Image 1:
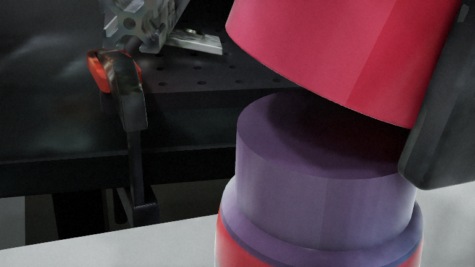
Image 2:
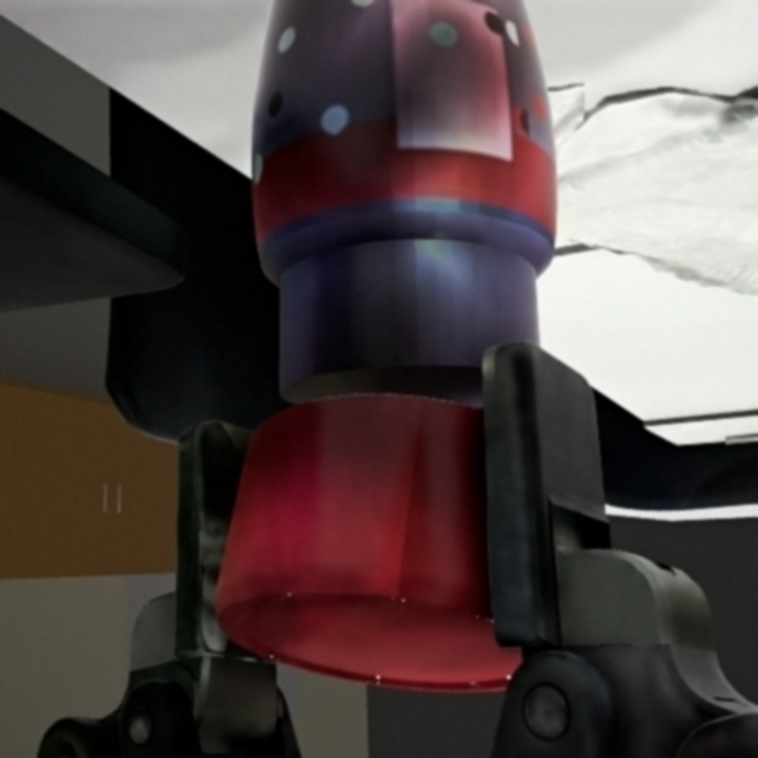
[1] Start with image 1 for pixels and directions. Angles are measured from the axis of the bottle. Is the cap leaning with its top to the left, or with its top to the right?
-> Top to the right
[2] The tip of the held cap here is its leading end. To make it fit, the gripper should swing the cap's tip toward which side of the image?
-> Right
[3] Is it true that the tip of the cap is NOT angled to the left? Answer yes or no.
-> no
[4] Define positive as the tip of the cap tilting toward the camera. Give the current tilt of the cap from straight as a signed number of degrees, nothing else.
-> 11
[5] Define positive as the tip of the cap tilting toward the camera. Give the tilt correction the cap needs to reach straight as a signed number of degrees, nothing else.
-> -11
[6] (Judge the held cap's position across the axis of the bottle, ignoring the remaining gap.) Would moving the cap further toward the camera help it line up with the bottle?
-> Yes
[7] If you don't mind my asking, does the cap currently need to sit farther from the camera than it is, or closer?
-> closer
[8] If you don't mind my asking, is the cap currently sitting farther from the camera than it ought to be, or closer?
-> farther
